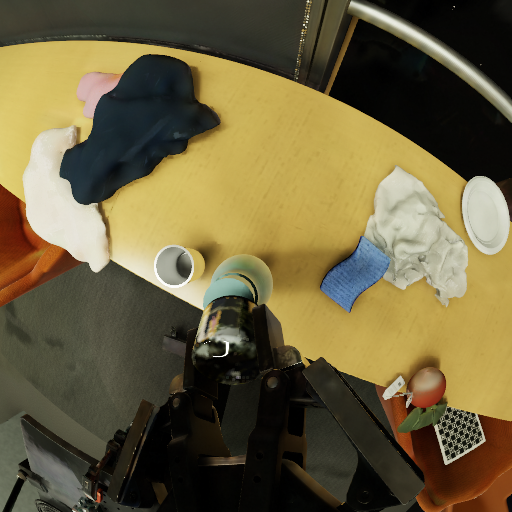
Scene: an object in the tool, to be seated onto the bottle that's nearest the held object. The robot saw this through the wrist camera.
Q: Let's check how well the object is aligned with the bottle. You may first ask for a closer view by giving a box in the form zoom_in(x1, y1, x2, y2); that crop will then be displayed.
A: zoom_in(150, 240, 310, 400)
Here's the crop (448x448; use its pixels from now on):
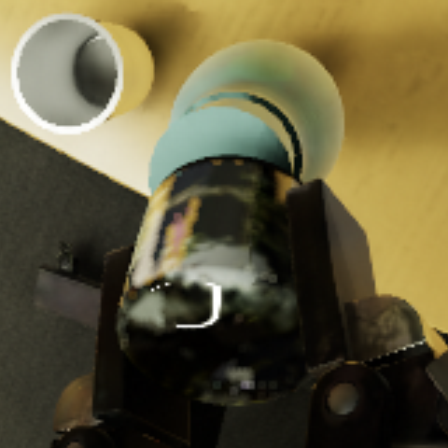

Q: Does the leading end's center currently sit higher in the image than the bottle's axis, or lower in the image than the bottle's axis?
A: Lower

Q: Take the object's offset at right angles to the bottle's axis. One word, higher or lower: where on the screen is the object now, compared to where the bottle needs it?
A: lower

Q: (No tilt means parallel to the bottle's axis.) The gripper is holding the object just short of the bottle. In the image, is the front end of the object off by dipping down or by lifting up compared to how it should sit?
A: up

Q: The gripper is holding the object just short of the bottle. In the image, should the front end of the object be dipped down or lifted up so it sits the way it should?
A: down

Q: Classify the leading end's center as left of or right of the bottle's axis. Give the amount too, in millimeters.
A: Right, 4.2 mm

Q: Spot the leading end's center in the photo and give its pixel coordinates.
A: [235, 224]

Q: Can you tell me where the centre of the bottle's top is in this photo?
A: [220, 179]

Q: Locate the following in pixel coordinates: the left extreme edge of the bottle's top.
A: [147, 177]

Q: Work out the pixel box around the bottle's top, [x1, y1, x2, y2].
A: [148, 106, 293, 250]

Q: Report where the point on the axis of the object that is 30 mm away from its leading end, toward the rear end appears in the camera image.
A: [224, 334]

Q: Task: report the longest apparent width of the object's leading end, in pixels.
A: 174 px

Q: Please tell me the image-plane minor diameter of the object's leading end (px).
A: 129 px

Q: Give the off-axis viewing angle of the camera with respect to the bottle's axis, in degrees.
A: 12°

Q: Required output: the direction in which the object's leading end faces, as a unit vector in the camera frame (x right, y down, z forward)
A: [0.00, -0.46, 0.89]

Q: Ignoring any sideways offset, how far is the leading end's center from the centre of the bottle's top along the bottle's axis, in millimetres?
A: Hard to tell from nearly end-on: probably 0 to 14 mm. A look from the side would settle it.

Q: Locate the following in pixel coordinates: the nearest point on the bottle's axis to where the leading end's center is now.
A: [214, 186]

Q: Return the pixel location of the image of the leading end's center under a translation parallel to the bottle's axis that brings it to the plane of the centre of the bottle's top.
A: [239, 215]
